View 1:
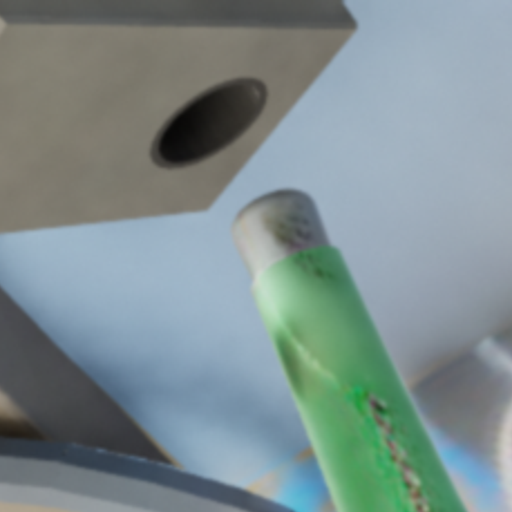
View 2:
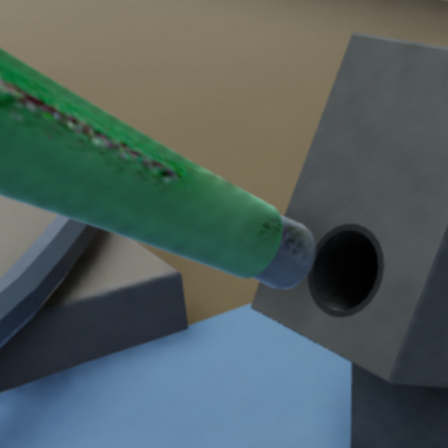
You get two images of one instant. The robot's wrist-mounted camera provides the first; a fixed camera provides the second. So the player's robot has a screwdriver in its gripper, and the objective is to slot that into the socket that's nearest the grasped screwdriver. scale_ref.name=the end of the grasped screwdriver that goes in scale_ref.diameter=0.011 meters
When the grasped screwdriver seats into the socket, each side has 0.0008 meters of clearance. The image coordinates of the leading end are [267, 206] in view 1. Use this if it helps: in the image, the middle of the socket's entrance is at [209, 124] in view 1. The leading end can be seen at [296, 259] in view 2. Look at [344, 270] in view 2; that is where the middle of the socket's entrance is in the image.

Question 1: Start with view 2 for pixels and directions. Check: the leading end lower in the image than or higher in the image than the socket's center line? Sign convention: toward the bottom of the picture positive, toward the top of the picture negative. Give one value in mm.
0.5
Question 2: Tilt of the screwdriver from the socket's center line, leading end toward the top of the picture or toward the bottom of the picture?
down
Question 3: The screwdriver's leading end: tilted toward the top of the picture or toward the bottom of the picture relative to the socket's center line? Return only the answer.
down
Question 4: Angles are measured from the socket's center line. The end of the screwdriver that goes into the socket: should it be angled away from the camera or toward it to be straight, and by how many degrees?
Away from the camera, 6°
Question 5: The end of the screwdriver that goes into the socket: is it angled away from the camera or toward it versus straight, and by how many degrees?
Toward the camera, 6°
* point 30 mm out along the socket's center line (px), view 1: [354, 349]
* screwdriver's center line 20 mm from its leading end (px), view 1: [340, 371]
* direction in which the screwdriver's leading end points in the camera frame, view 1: [-0.39, -0.90, 0.18]
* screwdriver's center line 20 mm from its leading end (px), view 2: [180, 208]
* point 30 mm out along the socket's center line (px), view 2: [194, 226]
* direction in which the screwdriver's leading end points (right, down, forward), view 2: [0.60, 0.29, 0.74]
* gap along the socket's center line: 11.4 mm
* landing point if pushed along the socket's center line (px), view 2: [344, 273]
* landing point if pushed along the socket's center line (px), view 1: [213, 122]
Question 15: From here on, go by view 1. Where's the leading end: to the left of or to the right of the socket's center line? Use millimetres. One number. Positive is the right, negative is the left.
0.5
